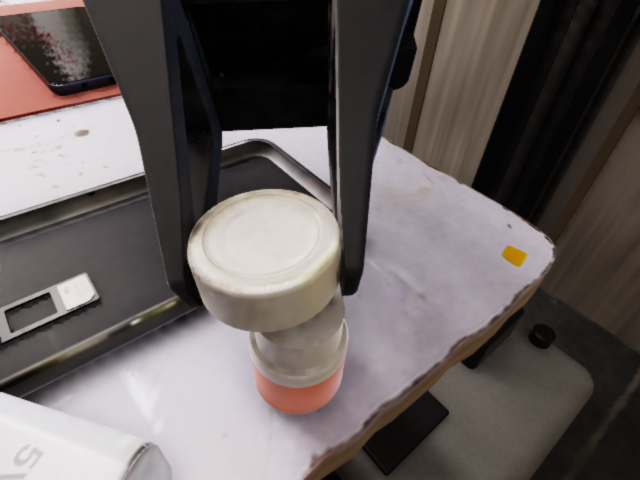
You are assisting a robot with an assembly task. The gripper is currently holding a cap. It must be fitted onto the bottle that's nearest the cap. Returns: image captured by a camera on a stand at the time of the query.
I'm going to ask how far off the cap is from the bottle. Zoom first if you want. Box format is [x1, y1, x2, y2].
[170, 170, 430, 430]
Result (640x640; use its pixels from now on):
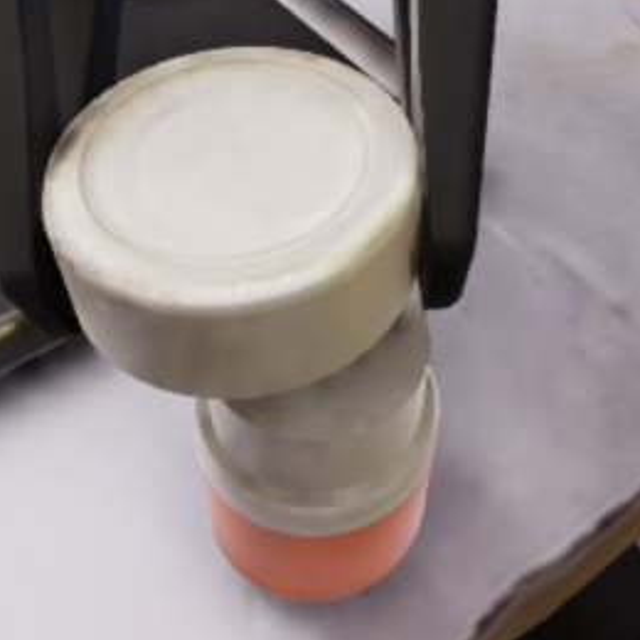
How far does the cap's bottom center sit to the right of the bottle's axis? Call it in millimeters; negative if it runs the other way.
-7
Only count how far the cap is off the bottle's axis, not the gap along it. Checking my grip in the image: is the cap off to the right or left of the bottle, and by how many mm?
Left, 7 mm
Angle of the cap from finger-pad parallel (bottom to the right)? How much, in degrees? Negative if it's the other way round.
0
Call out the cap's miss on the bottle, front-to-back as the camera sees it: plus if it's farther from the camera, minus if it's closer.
-3 mm
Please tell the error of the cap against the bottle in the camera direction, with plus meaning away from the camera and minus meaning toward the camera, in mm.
-3 mm
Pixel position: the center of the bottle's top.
(316, 337)
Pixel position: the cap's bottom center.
(247, 252)
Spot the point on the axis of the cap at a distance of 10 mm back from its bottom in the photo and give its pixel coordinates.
(236, 172)
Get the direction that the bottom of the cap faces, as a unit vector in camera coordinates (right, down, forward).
[0.01, 0.74, 0.68]
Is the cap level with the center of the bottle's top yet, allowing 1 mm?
no
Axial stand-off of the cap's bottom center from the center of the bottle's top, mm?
16 mm
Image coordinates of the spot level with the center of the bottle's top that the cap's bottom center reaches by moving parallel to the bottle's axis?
(253, 361)
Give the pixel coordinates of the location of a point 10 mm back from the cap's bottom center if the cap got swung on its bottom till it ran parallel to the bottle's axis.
(243, 173)
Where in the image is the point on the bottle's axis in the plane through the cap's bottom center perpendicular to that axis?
(318, 229)
